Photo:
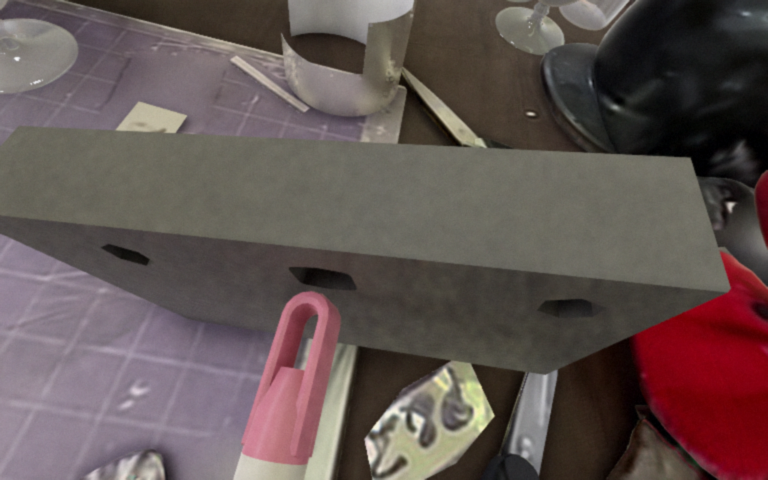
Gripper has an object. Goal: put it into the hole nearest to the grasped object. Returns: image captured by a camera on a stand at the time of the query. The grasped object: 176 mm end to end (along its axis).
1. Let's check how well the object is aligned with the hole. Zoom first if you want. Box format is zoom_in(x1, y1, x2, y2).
zoom_in(190, 200, 470, 480)
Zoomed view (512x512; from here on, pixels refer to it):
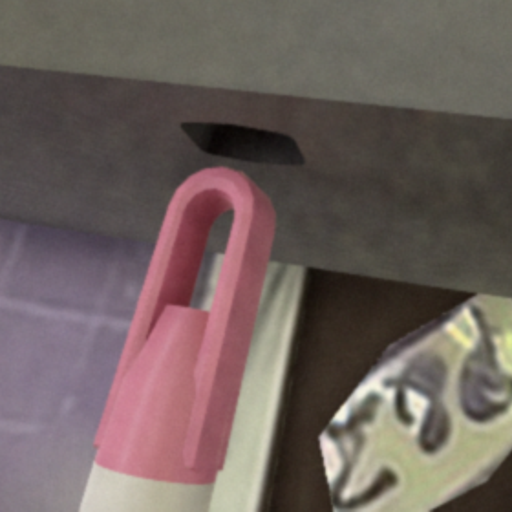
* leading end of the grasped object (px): [234, 174]
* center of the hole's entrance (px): [244, 144]
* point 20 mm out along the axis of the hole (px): [201, 308]
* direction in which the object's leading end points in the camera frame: [0.17, -0.88, 0.45]
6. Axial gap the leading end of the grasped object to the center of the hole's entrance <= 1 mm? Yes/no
no
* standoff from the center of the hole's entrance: 3.2 mm
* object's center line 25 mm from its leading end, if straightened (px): [178, 387]
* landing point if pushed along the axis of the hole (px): [241, 151]
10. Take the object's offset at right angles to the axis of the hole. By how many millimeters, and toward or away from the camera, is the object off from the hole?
2.8 mm away from the camera.
